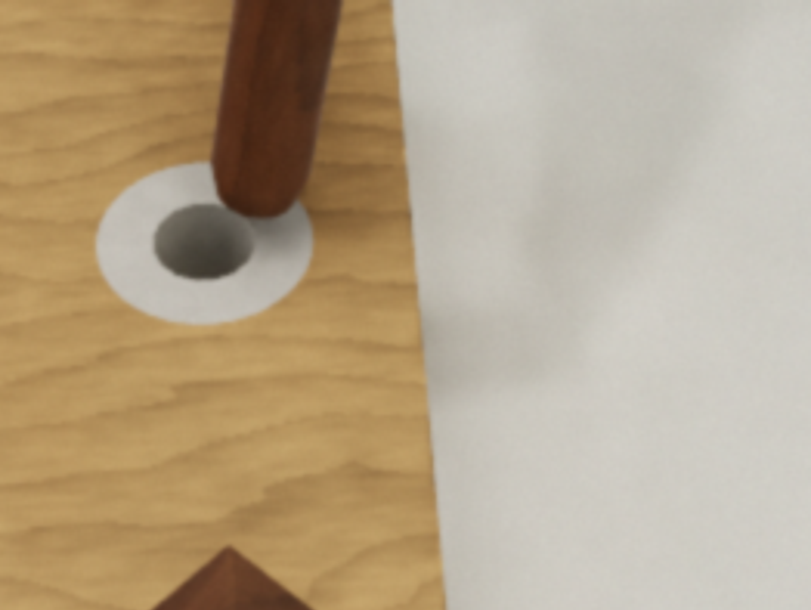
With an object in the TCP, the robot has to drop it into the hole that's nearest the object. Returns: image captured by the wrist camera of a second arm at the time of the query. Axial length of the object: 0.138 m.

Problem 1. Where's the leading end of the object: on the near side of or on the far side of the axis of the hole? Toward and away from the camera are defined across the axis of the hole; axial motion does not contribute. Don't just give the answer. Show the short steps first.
Bottom at [255, 194], hole at [204, 241]
Gap along the axis ≈ 3.5 mm
Pushed straight in, it lands at [255, 218]
Its miss has a component of 22.0 px to the far side
Scale that way ≈ 6.7 px/mm
Offset = 22.0 / 6.7 = 3.3 mm
Final answer: Far side
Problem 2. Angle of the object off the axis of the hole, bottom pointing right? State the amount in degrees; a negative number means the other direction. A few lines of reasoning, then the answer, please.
Bottom at [255, 194]
20 mm back along its center line: [282, 34]
If it were straight, that would be at [256, 50]
The difference has a component of 26.8 px right
At about 9.78 px/mm, that's 26.8 / 9.78 = 2.7 mm
Its tail end leans asin(2.7 / 20) = 8° that way, so its bottom points left
Final answer: -8
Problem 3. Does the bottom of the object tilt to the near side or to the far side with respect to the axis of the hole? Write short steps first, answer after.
Bottom at [255, 194]
20 mm back along its center line: [282, 34]
If it were straight, that would be at [256, 50]
The difference has a component of 17.4 px to the far side
At about 6.87 px/mm, that's 17.4 / 6.87 = 2.5 mm
Its tail end leans asin(2.5 / 20) = 7° that way, so its bottom points to the near side
Final answer: Near side
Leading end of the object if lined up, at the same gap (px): [203, 218]
